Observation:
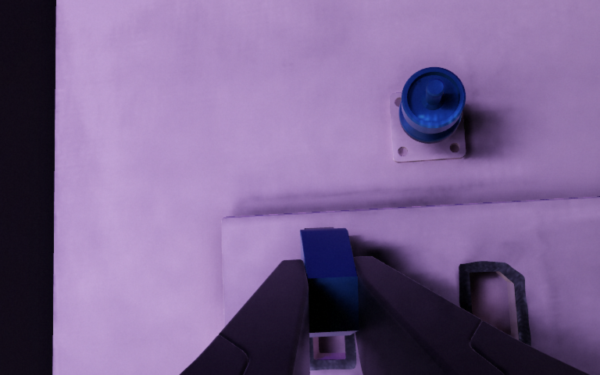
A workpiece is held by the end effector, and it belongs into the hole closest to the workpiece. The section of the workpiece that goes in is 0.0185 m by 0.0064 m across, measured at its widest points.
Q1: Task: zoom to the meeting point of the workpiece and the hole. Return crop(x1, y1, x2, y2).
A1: crop(110, 40, 410, 340)
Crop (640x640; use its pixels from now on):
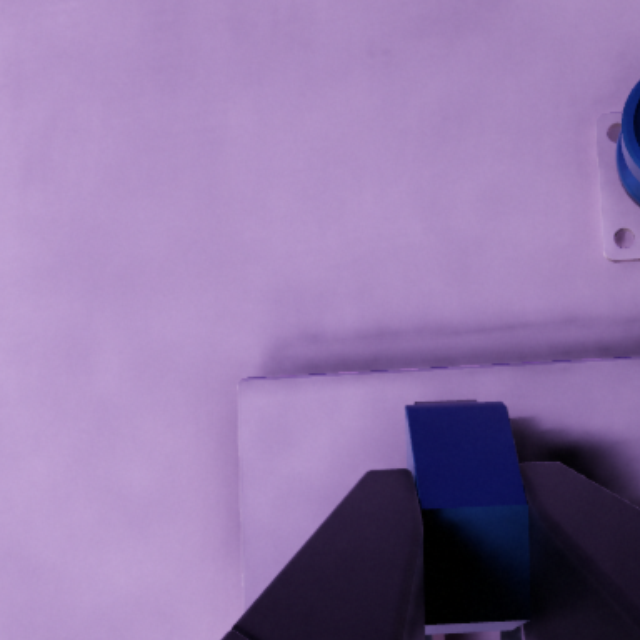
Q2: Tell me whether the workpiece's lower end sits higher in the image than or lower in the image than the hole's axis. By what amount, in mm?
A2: higher, 11.1 mm
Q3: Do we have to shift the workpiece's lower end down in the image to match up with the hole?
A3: yes
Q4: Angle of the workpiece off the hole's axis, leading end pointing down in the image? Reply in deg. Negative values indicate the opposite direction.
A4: -12
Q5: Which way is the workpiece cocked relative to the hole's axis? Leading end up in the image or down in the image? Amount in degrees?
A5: up, 12 degrees
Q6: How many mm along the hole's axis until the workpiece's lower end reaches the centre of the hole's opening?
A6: Can't tell exactly when looking along the axis: about 2 to 17 mm. A side view would help.
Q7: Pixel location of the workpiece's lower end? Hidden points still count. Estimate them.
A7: [448, 489]
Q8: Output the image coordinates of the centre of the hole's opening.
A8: [463, 591]
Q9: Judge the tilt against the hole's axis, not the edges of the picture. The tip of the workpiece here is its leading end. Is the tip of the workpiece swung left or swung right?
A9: It's swung left.
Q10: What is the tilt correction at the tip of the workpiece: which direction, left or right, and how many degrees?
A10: Right, 13°
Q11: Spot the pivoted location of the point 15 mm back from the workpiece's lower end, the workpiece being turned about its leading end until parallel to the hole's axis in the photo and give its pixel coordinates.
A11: [425, 494]
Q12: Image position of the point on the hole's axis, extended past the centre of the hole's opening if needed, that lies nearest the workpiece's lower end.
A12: [454, 599]
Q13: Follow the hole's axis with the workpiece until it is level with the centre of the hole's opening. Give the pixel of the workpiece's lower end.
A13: [457, 487]
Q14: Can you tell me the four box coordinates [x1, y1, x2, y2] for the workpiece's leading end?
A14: [414, 399, 481, 578]
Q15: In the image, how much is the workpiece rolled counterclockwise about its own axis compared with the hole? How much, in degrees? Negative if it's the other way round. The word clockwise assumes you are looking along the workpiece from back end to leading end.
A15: -1
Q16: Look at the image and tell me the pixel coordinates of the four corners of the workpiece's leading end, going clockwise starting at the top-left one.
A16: [414, 401], [476, 399], [481, 575], [419, 578]
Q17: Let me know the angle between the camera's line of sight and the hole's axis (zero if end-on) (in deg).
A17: 10 degrees
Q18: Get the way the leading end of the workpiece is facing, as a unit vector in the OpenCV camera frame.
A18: [-0.05, -0.10, 0.99]
